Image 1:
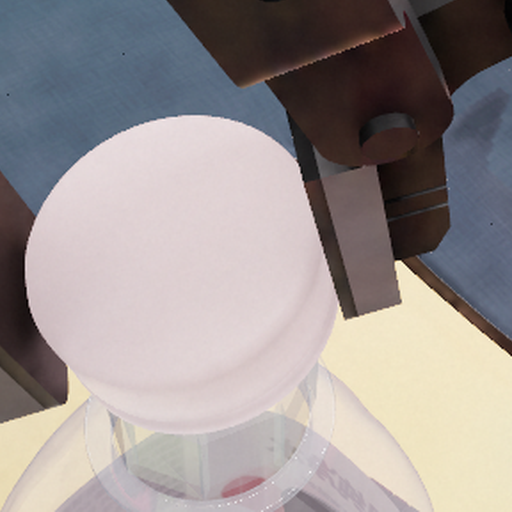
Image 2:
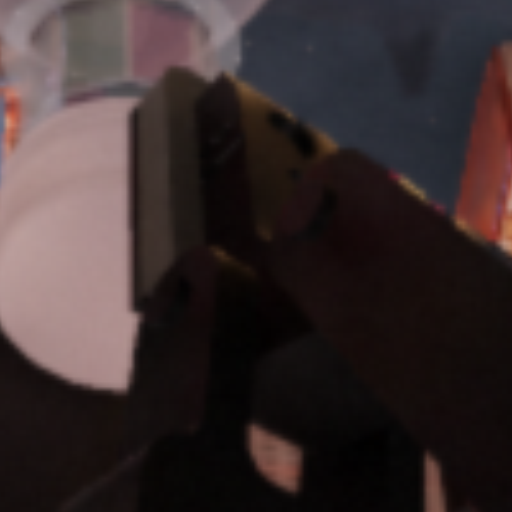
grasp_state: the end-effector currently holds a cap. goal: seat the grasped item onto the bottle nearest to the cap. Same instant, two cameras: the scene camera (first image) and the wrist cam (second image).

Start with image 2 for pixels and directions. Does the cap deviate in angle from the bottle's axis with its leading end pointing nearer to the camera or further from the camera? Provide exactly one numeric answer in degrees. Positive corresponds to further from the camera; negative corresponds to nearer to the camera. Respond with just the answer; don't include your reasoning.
+16

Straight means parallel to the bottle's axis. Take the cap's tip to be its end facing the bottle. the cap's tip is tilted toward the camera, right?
no
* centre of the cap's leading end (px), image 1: x=204, y=297
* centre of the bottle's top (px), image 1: x=209, y=344
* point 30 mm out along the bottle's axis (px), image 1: x=204, y=188
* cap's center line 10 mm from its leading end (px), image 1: x=185, y=264
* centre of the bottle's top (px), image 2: x=123, y=144
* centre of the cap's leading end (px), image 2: x=127, y=205
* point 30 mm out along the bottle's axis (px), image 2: x=128, y=347
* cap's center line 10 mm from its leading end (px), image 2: x=127, y=256
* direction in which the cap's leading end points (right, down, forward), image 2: [0.04, -0.58, 0.81]
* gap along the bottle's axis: 10 mm
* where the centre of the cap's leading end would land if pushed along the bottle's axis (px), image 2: x=126, y=143
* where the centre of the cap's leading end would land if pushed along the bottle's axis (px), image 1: x=206, y=344
